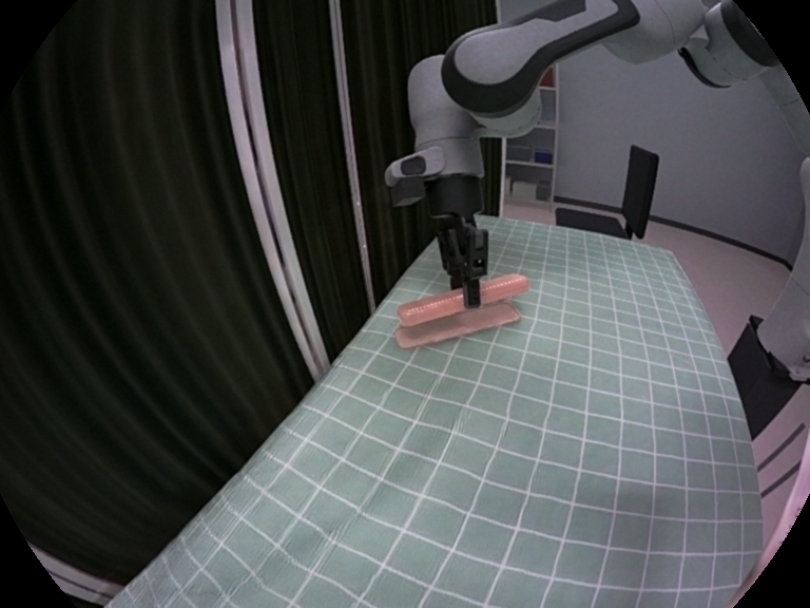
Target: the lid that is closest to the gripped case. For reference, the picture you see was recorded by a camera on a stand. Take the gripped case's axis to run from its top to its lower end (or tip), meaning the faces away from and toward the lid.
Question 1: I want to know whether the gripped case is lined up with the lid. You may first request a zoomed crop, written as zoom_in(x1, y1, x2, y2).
zoom_in(400, 210, 630, 440)
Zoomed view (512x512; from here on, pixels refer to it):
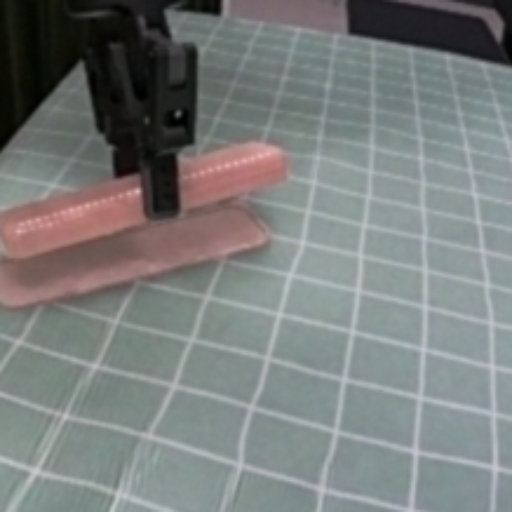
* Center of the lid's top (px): (135, 249)
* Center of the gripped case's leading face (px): (149, 210)
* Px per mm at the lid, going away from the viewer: 0.9
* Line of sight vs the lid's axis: 51°
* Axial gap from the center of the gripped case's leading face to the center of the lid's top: 34.9 mm
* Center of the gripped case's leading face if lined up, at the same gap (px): (136, 206)
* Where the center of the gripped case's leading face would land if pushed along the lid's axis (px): (147, 253)
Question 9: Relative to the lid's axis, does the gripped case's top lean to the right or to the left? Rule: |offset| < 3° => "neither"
Left
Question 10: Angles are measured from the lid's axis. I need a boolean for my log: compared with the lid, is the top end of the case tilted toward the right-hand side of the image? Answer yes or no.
no
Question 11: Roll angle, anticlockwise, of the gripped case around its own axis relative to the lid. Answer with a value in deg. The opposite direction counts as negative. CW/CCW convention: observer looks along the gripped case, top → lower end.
-1
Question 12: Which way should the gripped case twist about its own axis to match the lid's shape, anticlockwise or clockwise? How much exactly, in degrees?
1° anticlockwise
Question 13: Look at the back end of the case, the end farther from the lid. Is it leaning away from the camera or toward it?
Away
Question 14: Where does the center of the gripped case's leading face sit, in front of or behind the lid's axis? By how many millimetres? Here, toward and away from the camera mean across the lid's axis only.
Can't tell exactly from this view: probably between 11.0 mm in front and 0.0 mm. A closer look or another angle would help.
